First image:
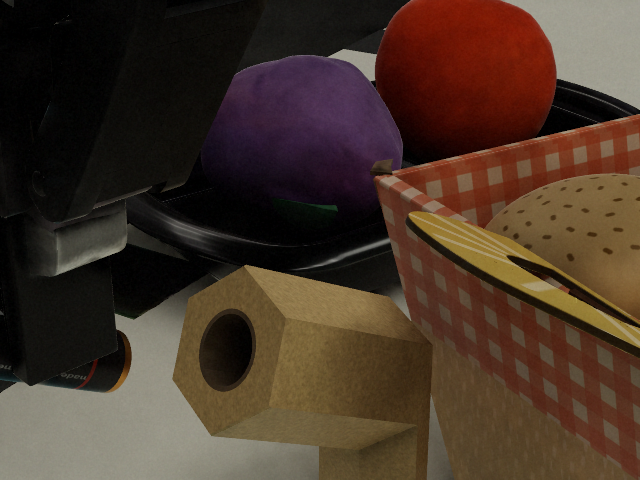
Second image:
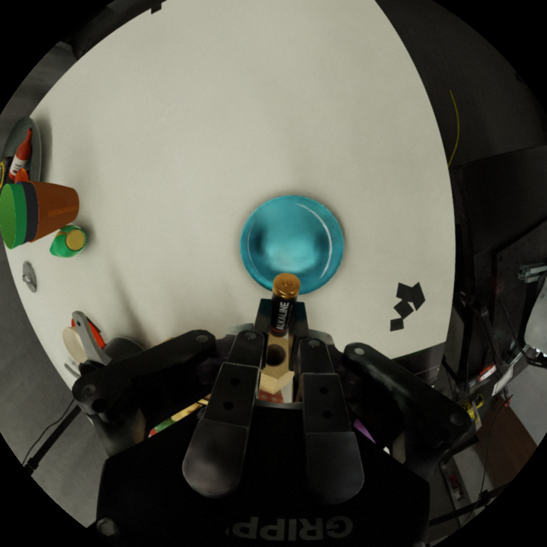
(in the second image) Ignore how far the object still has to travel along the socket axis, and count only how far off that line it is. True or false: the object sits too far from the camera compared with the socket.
True
